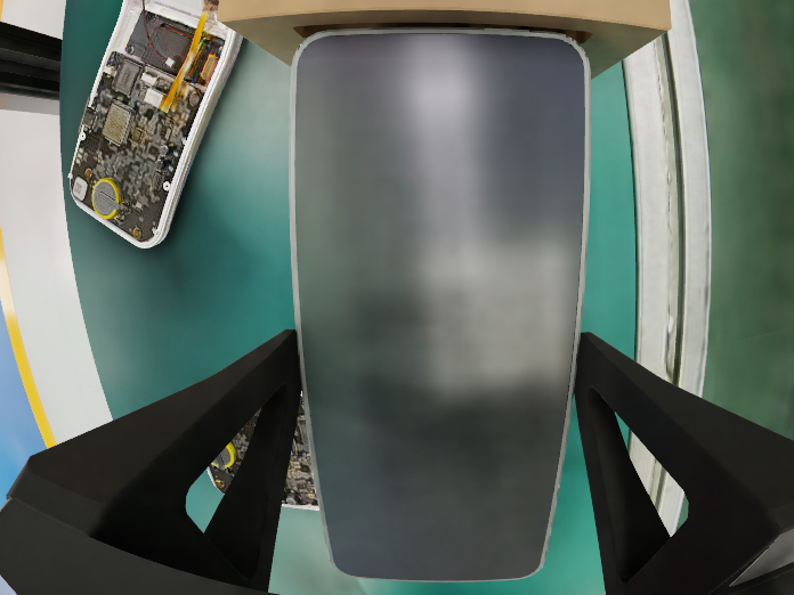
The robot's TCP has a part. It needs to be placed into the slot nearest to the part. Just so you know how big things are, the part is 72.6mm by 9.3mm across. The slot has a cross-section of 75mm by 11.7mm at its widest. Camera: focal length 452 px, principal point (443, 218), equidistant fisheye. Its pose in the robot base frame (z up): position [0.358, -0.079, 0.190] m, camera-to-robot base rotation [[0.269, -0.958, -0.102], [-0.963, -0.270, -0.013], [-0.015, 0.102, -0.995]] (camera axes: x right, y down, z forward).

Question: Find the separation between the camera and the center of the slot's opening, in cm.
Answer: 11.6 cm
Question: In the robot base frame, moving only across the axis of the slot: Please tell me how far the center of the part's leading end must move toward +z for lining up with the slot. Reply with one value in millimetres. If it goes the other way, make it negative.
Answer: -2.2
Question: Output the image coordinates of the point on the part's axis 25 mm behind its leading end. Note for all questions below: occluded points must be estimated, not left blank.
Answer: (439, 131)
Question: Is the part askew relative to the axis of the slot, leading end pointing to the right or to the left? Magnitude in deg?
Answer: Left, 1 degree
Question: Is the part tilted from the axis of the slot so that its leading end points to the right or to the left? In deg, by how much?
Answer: Left, 1 degree
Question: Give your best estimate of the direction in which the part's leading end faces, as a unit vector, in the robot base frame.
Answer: [0.97, 0.26, 0.01]
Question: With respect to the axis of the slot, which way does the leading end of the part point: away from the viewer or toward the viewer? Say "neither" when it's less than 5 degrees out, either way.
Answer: neither
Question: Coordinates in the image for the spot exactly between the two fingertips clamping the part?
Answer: (437, 352)
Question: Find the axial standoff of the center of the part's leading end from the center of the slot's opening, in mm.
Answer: 1.2 mm
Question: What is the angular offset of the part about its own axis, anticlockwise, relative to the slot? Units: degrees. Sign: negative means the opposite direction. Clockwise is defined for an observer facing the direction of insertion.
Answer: -1
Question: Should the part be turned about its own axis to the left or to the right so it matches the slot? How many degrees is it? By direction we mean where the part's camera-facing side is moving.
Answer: Left, 1 degree
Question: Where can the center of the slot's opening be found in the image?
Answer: (442, 29)
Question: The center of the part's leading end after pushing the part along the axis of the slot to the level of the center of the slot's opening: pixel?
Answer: (441, 27)
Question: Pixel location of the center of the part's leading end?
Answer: (441, 31)
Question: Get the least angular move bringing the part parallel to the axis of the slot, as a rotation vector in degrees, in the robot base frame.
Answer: [0, 1, -1]
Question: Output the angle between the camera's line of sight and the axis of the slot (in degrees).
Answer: 72 degrees
